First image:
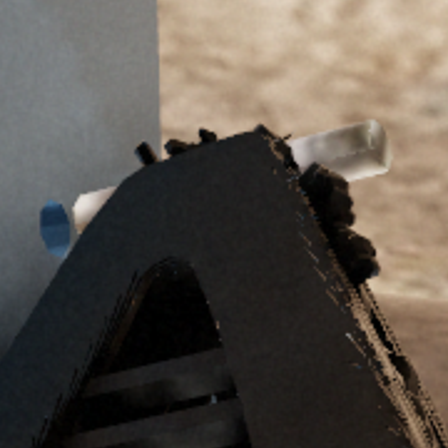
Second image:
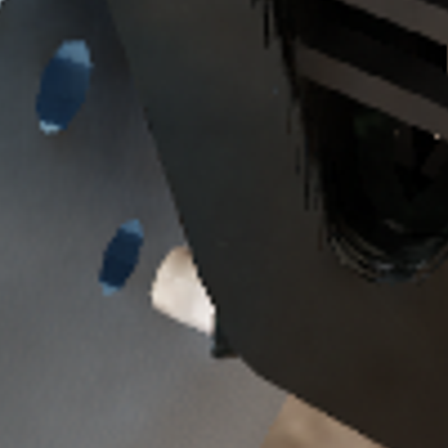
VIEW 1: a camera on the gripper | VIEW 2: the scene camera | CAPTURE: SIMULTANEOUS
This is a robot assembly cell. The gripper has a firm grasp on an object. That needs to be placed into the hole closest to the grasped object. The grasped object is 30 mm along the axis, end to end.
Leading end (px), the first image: [84, 220]
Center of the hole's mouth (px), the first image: [55, 228]
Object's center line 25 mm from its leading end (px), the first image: [331, 157]
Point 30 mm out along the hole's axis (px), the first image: [351, 177]
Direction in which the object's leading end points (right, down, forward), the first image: [-0.87, 0.27, 0.41]
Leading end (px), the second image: [166, 274]
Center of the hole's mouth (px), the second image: [121, 257]
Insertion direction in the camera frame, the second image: [-0.85, -0.37, 0.37]
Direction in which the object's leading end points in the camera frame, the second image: [-0.86, -0.42, 0.30]
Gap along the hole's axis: 0.3 cm
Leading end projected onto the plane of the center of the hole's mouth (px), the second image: [123, 257]
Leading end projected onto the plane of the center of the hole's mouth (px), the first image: [54, 225]
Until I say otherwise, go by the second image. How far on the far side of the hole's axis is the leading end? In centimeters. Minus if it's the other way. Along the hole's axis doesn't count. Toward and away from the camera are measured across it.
0.0
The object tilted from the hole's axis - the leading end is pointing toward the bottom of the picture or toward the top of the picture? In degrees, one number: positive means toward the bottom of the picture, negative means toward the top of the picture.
-3
